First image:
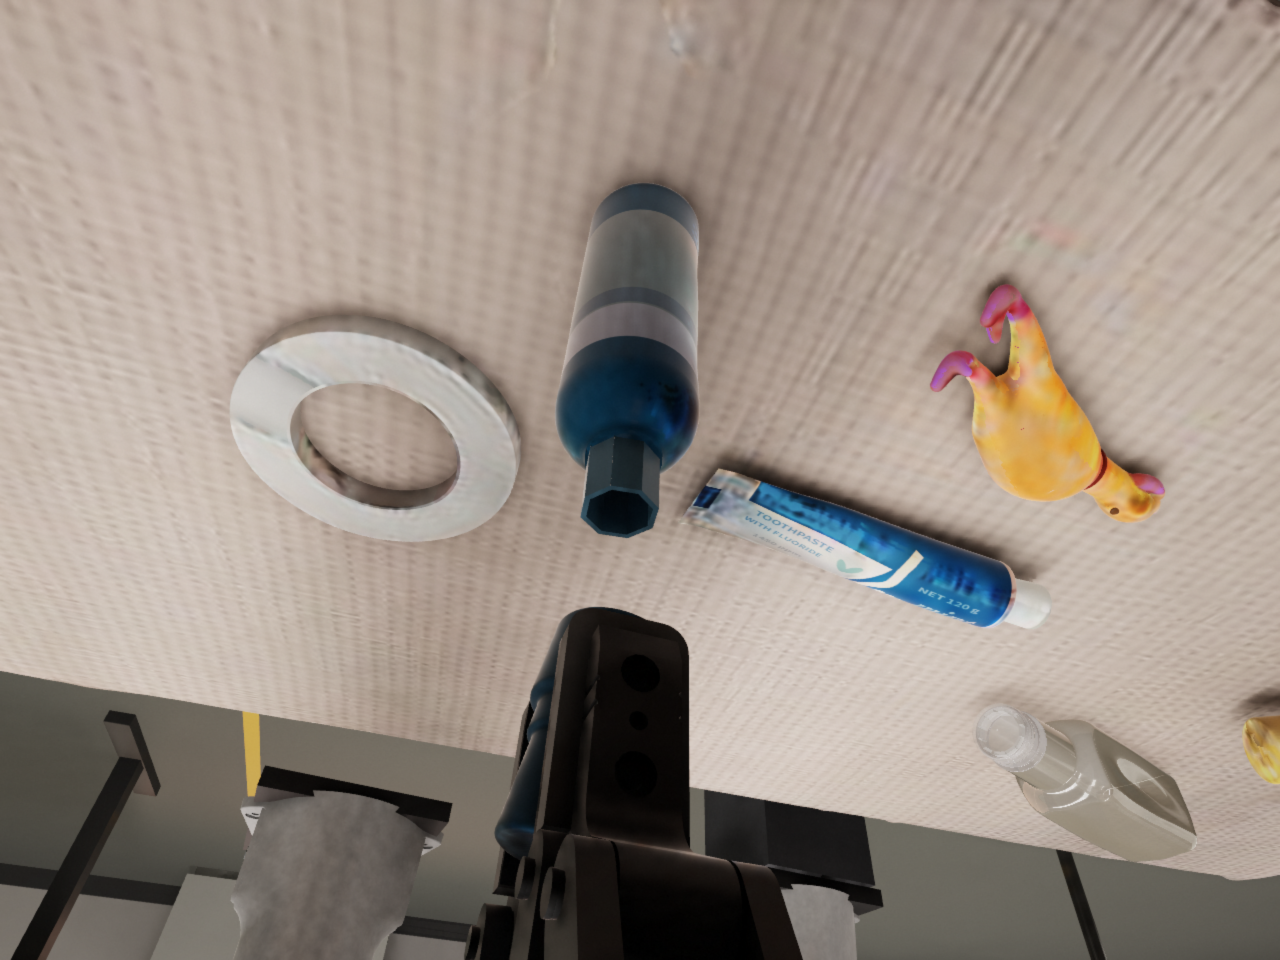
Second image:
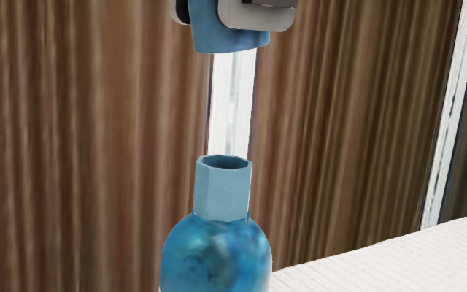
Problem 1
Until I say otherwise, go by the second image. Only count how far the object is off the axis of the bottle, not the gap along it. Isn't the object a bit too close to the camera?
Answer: No

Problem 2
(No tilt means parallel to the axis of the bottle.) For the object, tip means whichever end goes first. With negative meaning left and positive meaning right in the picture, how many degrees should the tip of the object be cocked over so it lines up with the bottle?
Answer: -10.8°

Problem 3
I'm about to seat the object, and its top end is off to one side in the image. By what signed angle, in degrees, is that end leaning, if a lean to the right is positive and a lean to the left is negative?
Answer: -10.8°

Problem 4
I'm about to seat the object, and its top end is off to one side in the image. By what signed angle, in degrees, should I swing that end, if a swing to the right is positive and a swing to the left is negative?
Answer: 10.8°

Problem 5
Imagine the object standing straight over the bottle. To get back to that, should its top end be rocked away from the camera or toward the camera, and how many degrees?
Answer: Away from the camera, 5.8 degrees.
